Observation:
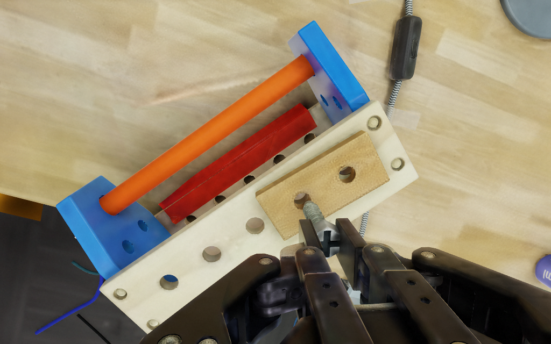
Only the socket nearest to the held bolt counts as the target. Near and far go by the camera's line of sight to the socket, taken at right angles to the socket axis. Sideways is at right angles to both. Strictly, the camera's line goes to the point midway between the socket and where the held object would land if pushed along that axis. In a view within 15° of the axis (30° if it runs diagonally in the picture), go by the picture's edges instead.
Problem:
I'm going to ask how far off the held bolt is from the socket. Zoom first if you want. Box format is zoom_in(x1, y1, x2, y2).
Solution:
zoom_in(260, 130, 360, 230)
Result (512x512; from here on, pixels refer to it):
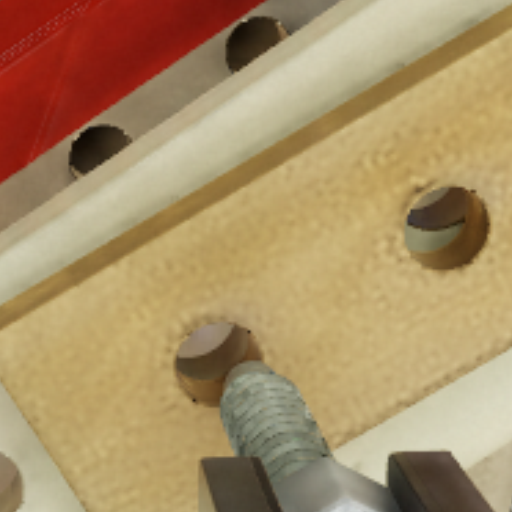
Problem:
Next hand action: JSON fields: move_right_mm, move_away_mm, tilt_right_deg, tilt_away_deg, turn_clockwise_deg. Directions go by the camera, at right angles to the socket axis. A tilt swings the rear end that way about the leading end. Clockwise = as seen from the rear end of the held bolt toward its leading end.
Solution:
{"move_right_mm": -2.5, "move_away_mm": -2.2, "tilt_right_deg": 2, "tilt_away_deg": 0, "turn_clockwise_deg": 0}
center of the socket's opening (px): [218, 364]
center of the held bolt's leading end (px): [250, 384]
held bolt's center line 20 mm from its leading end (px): [280, 450]
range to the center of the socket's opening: 21.4 cm
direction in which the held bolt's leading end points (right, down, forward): [-0.08, -0.30, 0.95]
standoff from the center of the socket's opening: 0.54 cm
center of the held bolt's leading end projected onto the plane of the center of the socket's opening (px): [241, 368]
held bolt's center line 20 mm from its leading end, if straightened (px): [284, 447]
